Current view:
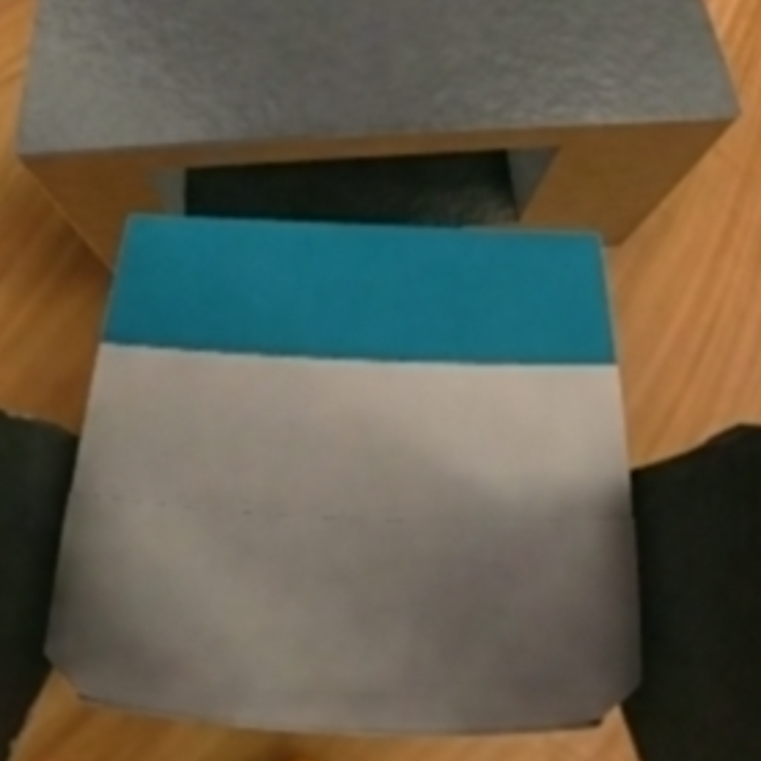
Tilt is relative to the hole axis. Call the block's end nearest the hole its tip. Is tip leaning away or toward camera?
away
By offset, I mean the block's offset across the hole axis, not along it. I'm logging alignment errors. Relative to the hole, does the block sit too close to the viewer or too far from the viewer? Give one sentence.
It sits too close to the viewer.
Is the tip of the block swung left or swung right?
It's swung right.
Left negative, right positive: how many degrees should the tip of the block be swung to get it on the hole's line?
-6°
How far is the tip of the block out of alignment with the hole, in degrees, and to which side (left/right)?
6 degrees, right
